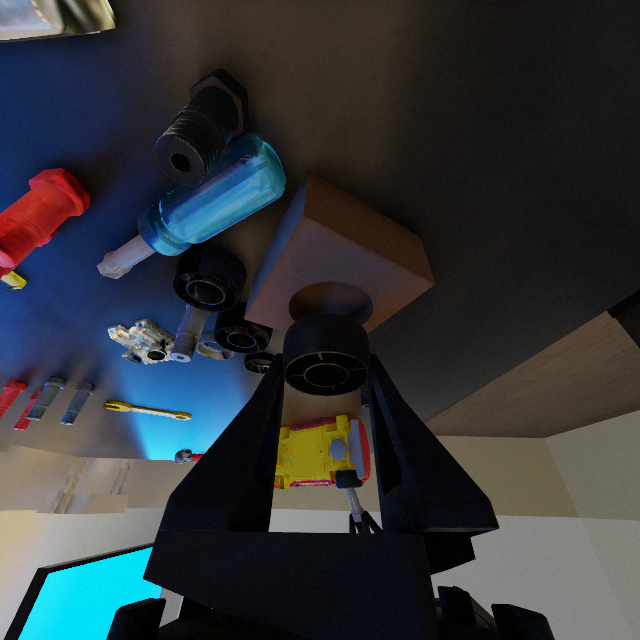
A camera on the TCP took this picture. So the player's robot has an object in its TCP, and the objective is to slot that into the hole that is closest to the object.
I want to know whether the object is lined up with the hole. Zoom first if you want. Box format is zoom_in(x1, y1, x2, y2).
zoom_in(220, 240, 390, 410)
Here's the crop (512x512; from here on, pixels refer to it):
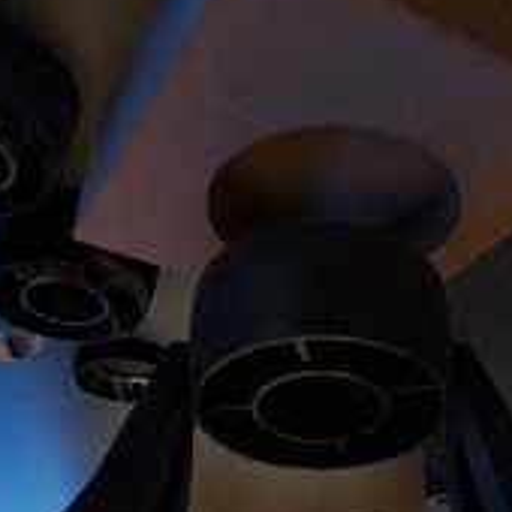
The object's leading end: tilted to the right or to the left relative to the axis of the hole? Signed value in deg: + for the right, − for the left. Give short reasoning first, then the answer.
Leading end at [319, 303]
20 mm back along its center line: [320, 396]
If it were straight, that would be at [318, 402]
The difference has a component of 2.2 px to the right
At about 5.8 px/mm, that's 2.2 / 5.8 = 0.4 mm
Its rear end leans asin(0.4 / 20) = 1° that way, so its leading end points to the left
=> -1
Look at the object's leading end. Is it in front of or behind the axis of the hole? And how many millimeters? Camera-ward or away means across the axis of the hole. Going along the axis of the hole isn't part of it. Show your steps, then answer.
Leading end at [319, 303], hole at [333, 213]
Gap along the axis ≈ 16.4 mm
Pushed straight in, it lands at [320, 233]
Its miss has a component of 20.1 px away from the viewer
Scale that way ≈ 3.04 px/mm
Offset = 20.1 / 3.04 = 6.6 mm
=> 6.6 mm behind
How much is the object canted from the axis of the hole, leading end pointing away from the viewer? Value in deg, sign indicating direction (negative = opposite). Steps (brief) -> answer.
Leading end at [319, 303]
20 mm back along its center line: [320, 396]
If it were straight, that would be at [318, 402]
The difference has a component of 5.9 px toward the viewer
At about 2.41 px/mm, that's 5.9 / 2.41 = 2.4 mm
Its rear end leans asin(2.4 / 20) = 7° that way, so its leading end points away from the viewer
=> 7
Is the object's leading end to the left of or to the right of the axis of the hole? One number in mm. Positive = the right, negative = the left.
-2.5
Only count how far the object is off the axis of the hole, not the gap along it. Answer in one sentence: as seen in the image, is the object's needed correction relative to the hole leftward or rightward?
Its needed correction is rightward.
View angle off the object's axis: 52°
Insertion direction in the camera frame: [0.02, -0.81, 0.58]
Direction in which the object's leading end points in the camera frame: [0.01, -0.74, 0.68]
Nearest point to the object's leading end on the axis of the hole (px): [333, 285]
